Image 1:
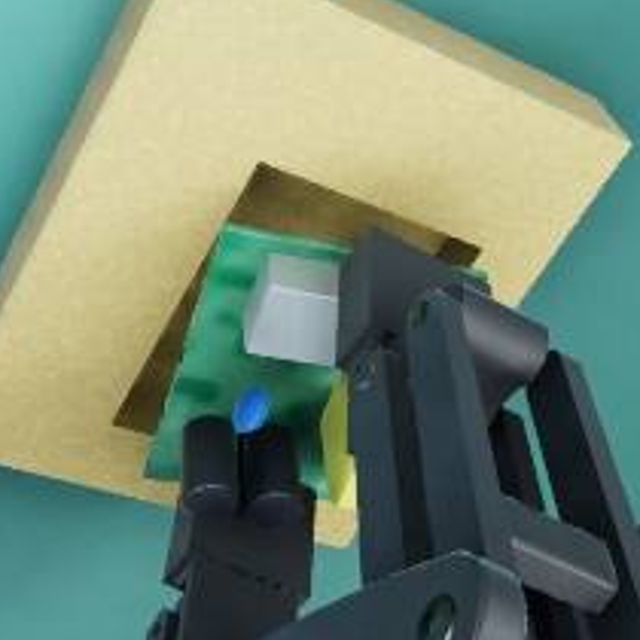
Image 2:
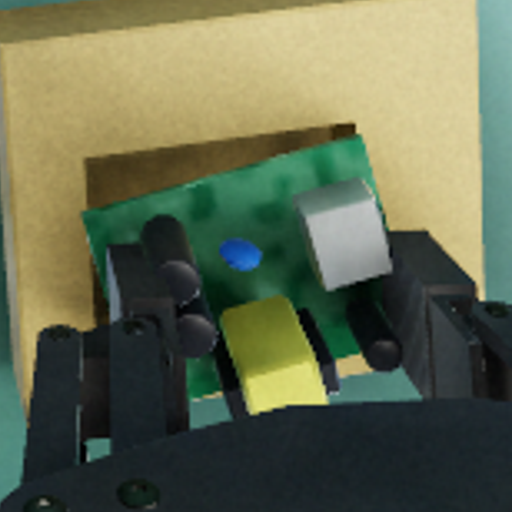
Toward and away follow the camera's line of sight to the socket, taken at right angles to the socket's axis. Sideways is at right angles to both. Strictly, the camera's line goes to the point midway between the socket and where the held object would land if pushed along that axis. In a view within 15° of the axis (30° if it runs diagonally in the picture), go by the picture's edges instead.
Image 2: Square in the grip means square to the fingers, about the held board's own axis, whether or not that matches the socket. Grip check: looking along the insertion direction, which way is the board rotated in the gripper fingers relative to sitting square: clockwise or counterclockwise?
Counterclockwise
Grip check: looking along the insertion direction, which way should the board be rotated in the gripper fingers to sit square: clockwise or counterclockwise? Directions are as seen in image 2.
Clockwise
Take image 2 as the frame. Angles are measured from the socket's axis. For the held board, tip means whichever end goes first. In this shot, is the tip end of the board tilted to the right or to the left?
It's tilted to the right.
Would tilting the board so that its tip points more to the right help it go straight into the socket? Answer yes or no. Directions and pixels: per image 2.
no
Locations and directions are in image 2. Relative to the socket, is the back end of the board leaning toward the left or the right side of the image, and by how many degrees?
Toward the left side, 6 degrees
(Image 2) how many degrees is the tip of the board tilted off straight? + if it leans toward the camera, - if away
-5°
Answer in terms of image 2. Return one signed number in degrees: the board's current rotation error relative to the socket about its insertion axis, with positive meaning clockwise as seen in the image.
-12
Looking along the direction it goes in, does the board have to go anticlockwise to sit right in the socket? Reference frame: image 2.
No
